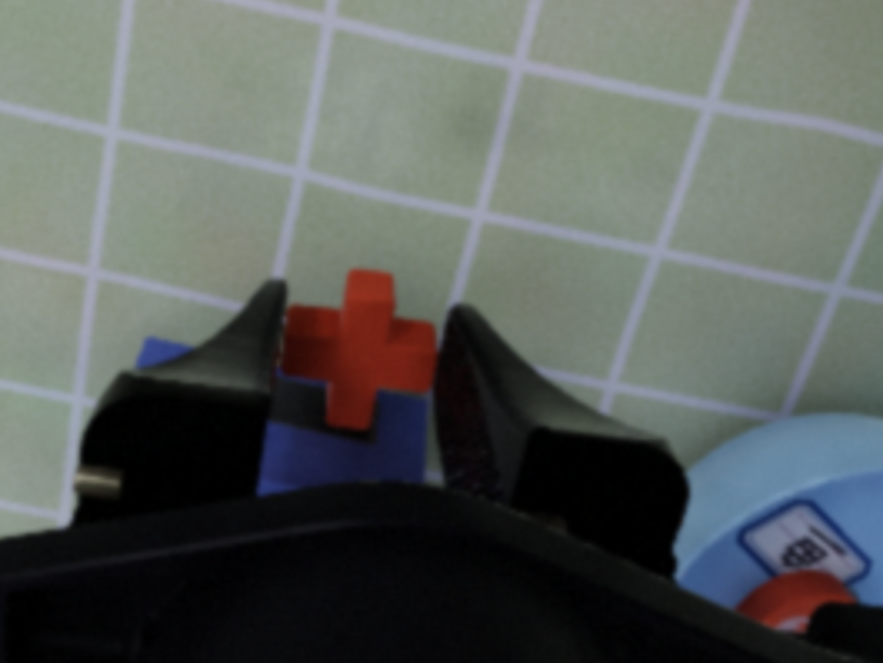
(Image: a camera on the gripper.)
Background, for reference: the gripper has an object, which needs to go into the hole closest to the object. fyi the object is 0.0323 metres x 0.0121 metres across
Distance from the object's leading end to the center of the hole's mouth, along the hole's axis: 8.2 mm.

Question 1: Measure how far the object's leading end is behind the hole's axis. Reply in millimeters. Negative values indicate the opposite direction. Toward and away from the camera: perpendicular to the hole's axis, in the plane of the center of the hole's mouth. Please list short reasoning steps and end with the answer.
Leading end at (347, 412), hole at (301, 404)
Gap along the axis ≈ 8.2 mm
Pushed straight in, it lands at (339, 436)
Its miss has a component of 19.5 px toward the viewer
Scale that way ≈ 3.3 px/mm
Offset = 19.5 / 3.3 = 5.9 mm
=> -5.9
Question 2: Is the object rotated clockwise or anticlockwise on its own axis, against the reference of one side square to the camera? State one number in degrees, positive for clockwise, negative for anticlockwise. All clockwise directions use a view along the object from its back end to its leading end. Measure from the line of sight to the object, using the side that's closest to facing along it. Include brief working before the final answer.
Across its leading end, its midline runs from (325, 409) to (368, 415)
Square to the camera, that would run from (326, 407) to (368, 416)
So it's rolled about 6° anticlockwise
=> -6
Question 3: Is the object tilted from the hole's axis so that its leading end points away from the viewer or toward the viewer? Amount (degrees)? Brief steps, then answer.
Leading end at (347, 412)
30 mm back along its center line: (369, 296)
If it were straight, that would be at (378, 312)
The difference has a component of 14.7 px away from the viewer
At about 3.15 px/mm, that's 14.7 / 3.15 = 4.7 mm
Its back end leans asin(4.7 / 30) = 9° that way, so its leading end points toward the viewer
=> 9 deg toward
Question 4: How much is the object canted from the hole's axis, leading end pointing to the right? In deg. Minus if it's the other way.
5
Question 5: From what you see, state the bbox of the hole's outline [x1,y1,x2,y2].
[225, 368, 373, 442]
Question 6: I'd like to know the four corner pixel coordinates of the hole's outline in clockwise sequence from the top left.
(236, 368), (373, 400), (369, 442), (225, 409)
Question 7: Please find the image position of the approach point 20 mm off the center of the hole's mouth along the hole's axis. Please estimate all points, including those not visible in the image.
(318, 342)
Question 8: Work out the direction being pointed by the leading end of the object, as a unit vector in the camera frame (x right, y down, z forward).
[-0.15, 0.89, 0.44]
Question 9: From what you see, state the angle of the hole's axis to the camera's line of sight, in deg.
43
